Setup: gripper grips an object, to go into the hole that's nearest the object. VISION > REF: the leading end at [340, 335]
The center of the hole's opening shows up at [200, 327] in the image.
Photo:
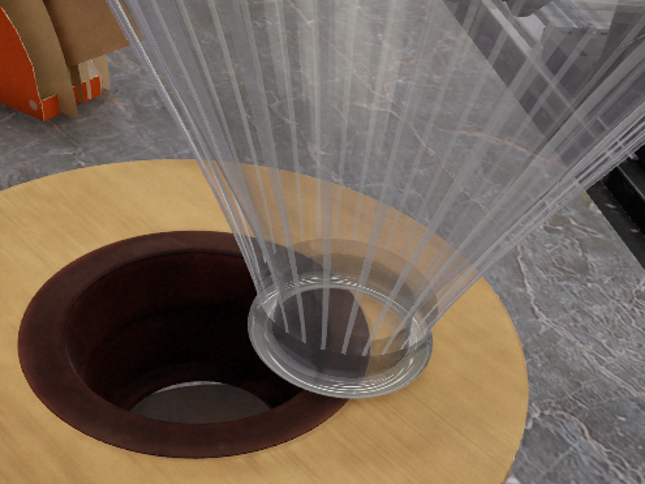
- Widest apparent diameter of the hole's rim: 266 px
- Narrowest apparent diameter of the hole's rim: 170 px
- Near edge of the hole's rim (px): [185, 422]
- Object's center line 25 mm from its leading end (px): [362, 219]
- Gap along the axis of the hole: 0.1 cm
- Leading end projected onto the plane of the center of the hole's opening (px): [339, 340]
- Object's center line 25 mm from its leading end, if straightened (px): [356, 217]
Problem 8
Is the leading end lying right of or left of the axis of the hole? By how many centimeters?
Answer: 2.5 cm right
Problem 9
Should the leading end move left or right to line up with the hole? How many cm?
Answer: 2.5 cm left
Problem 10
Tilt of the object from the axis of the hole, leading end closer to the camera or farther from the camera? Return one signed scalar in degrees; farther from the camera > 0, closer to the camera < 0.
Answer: +1
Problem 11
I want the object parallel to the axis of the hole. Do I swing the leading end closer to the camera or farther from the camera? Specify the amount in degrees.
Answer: 1 degree closer
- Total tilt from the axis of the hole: 2 degrees
